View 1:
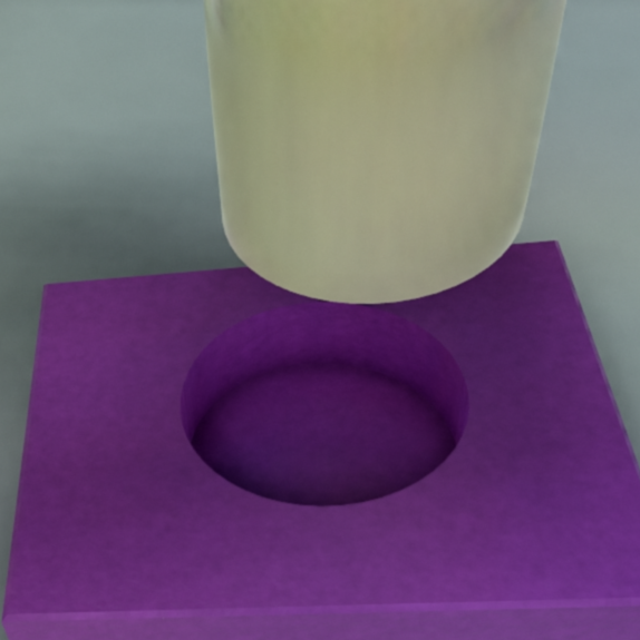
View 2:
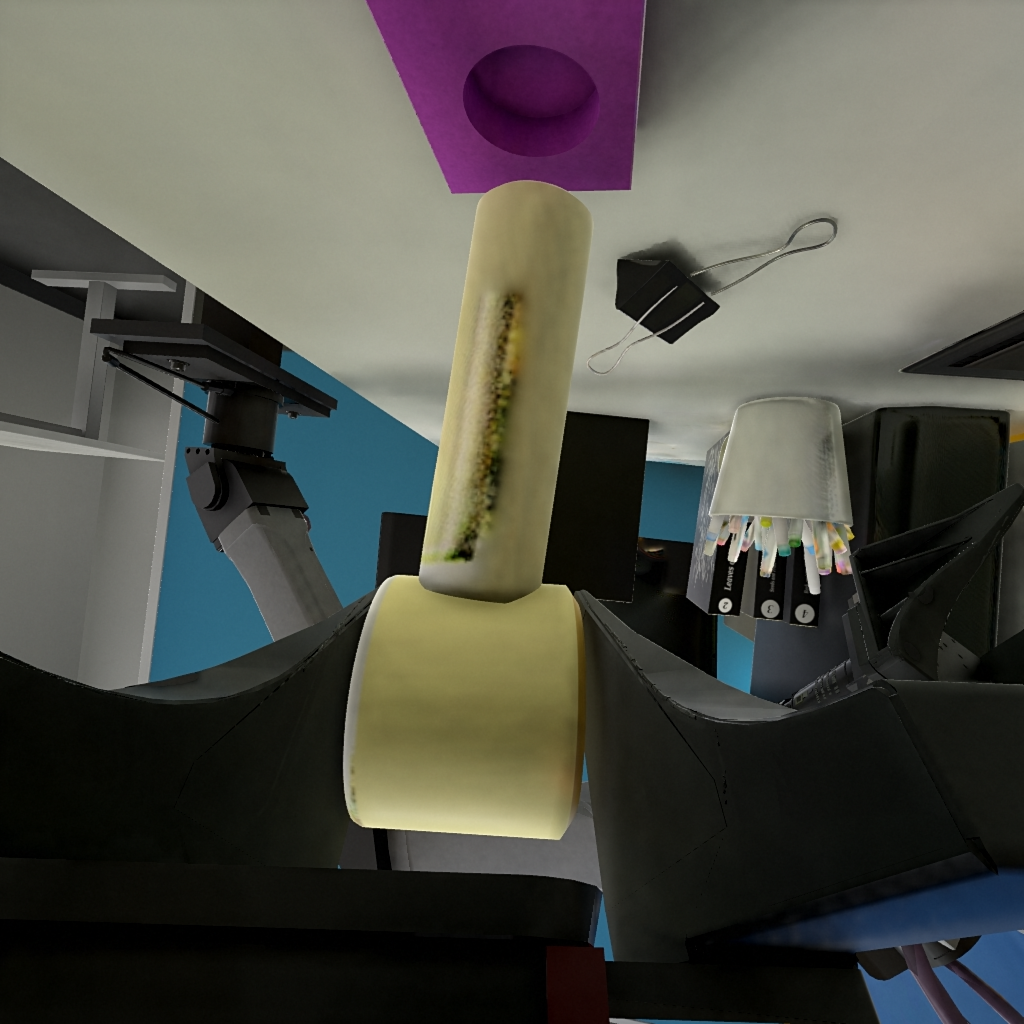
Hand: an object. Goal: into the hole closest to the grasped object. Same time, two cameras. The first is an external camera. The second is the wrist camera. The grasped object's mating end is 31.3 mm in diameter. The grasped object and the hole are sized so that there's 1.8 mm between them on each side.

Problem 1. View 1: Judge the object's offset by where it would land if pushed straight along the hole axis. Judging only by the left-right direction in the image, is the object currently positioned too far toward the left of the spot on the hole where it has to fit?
No
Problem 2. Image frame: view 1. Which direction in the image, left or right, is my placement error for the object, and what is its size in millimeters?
Right, 4.7 mm
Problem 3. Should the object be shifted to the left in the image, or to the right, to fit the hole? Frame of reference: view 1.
It should be shifted to the left.
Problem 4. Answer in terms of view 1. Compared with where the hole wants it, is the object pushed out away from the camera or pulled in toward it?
Pushed out
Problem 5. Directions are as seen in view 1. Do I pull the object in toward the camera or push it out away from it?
Pull it in toward the camera, 2.9 mm.
